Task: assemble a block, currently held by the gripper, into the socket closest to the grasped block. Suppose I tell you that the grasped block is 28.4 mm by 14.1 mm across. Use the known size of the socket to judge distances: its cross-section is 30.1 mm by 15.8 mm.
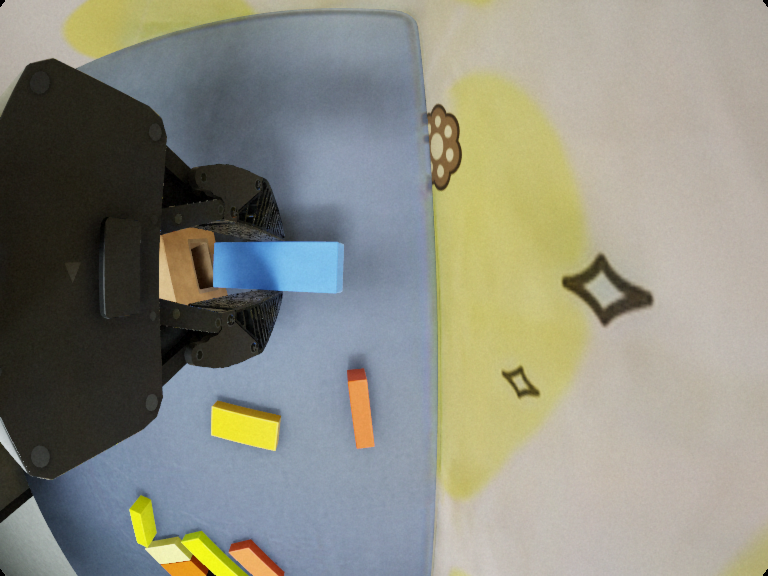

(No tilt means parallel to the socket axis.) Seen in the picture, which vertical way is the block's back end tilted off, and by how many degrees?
Down, 17°

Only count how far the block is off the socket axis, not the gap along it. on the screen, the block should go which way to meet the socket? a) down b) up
b

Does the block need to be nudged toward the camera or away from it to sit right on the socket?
Toward it

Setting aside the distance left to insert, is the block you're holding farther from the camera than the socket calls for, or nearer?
Farther

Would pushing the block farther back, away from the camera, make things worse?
Yes

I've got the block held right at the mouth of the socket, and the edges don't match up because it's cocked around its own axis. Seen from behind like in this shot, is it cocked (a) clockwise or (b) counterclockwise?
a

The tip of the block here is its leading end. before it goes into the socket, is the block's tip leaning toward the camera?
yes
